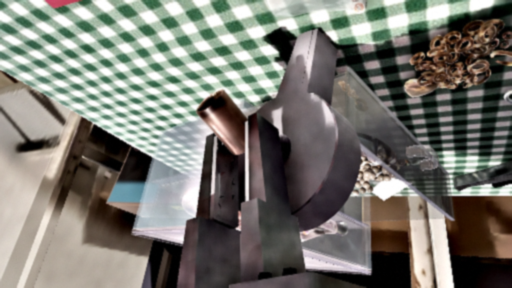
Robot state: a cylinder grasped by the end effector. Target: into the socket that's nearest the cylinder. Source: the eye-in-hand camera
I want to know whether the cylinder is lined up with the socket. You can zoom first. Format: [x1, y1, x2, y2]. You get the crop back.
[170, 80, 300, 210]
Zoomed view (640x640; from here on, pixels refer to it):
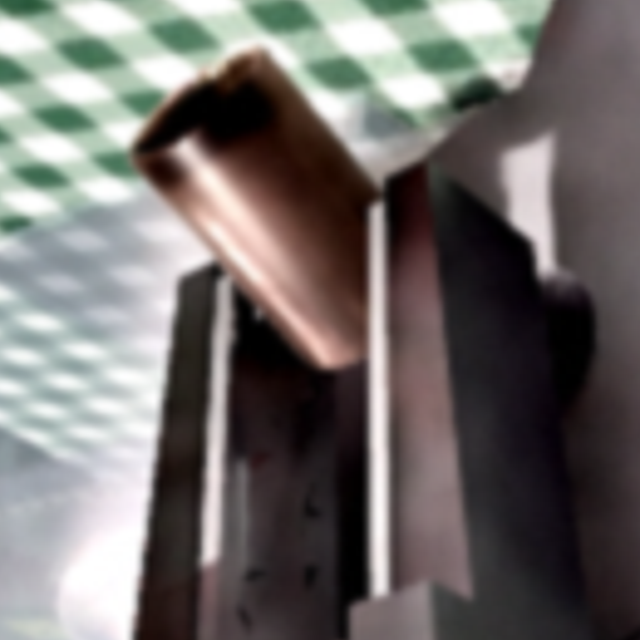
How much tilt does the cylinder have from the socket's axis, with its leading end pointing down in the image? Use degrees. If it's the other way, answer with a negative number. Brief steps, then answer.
Leading end at (375, 314)
20 mm back along its center line: (236, 150)
If it were straight, that would be at (207, 222)
The difference has a component of 77.7 px up in the image
At about 11.91 px/mm, that's 77.7 / 11.91 = 6.5 mm
Its rear end leans asin(6.5 / 20) = 19° that way, so its leading end points down in the image
Final answer: +19
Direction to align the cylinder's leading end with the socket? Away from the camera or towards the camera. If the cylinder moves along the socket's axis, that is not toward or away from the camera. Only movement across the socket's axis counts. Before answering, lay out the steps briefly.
Leading end at (375, 314), socket at (517, 356)
Gap along the axis ≈ 12.0 mm
Pushed straight in, it lands at (463, 362)
Its miss has a component of 44.1 px away from the camera
Scale that way ≈ 7.14 px/mm
Offset = 44.1 / 7.14 = 6.2 mm
Final answer: Towards
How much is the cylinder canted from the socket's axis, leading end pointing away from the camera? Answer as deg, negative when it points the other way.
-13
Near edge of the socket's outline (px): (579, 390)
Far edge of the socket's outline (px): (461, 326)
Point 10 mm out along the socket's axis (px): (444, 315)
